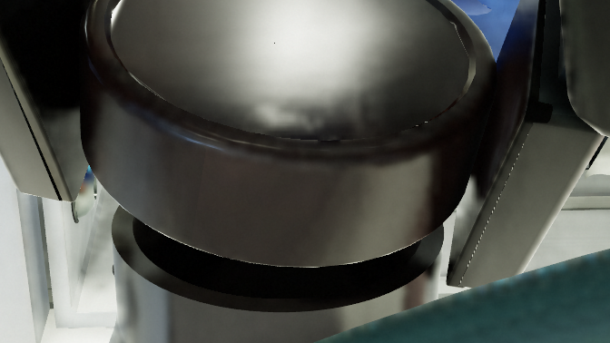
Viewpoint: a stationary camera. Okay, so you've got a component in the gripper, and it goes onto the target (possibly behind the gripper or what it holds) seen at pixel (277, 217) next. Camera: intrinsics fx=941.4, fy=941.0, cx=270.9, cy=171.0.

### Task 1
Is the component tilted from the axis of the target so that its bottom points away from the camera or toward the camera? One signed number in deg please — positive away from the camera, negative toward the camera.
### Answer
13
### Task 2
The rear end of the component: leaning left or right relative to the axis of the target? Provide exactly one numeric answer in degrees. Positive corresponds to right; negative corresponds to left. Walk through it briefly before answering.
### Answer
Bottom at (277, 133)
10 mm back along its center line: (287, 60)
If it were straight, that would be at (277, 50)
The difference has a component of 9.9 px right
At about 9.01 px/mm, that's 9.9 / 9.01 = 1.1 mm
Its rear end leans asin(1.1 / 10) = 6° that way, so its bottom points left
Answer: 6
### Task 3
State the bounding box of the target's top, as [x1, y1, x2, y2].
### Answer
[111, 150, 443, 309]
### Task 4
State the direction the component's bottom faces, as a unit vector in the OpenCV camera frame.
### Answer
[-0.11, 0.78, 0.62]
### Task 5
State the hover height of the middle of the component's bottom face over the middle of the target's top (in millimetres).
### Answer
11.2
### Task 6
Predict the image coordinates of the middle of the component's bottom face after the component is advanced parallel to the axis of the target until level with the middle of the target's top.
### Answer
(276, 217)
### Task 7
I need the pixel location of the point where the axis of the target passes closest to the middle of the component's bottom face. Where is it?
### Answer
(278, 133)
